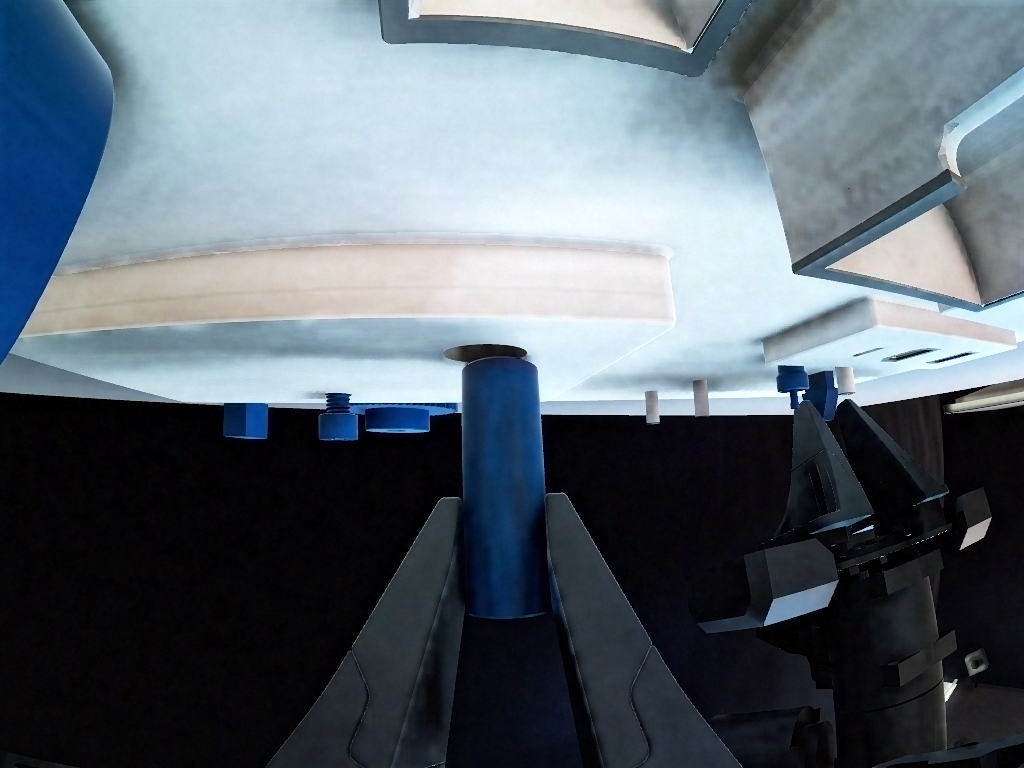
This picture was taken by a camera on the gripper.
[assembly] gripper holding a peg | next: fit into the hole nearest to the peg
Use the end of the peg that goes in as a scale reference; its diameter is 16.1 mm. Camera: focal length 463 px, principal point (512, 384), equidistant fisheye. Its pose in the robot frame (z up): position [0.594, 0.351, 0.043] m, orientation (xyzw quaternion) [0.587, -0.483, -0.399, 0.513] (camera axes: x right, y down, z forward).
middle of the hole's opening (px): (484, 354)
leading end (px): (499, 370)
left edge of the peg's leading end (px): (461, 371)
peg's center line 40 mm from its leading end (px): (506, 565)
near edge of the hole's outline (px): (483, 344)
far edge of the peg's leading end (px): (499, 383)
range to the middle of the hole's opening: 9.3 cm
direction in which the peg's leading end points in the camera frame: [-0.04, -0.94, 0.34]
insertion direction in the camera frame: [-0.03, -0.99, 0.16]
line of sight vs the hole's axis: 77°
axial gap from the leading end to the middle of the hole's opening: 2.4 mm
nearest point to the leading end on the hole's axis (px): (484, 366)
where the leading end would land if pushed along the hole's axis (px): (499, 359)
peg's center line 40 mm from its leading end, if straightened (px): (504, 560)
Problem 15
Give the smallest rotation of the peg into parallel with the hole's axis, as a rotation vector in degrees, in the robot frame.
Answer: [2, -11, 0]
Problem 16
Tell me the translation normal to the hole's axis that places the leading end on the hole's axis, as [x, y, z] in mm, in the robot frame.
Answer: [4.3, 3.8, 0.0]
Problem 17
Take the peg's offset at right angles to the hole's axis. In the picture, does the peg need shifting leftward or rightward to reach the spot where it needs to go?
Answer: It needs shifting leftward.
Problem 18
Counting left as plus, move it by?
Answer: 3.0 mm
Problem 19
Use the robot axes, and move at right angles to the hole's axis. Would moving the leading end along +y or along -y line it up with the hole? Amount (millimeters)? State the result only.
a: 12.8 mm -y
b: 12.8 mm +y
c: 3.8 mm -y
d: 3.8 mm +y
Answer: d
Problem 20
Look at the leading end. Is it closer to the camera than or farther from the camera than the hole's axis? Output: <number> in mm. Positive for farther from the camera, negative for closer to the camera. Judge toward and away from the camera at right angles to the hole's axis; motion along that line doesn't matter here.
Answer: +5.0
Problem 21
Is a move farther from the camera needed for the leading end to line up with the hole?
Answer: no
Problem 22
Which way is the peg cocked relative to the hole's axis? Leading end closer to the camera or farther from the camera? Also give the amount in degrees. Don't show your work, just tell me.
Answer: farther, 11°
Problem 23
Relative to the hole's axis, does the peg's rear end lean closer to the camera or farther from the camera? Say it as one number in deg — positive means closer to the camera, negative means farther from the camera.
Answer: +11
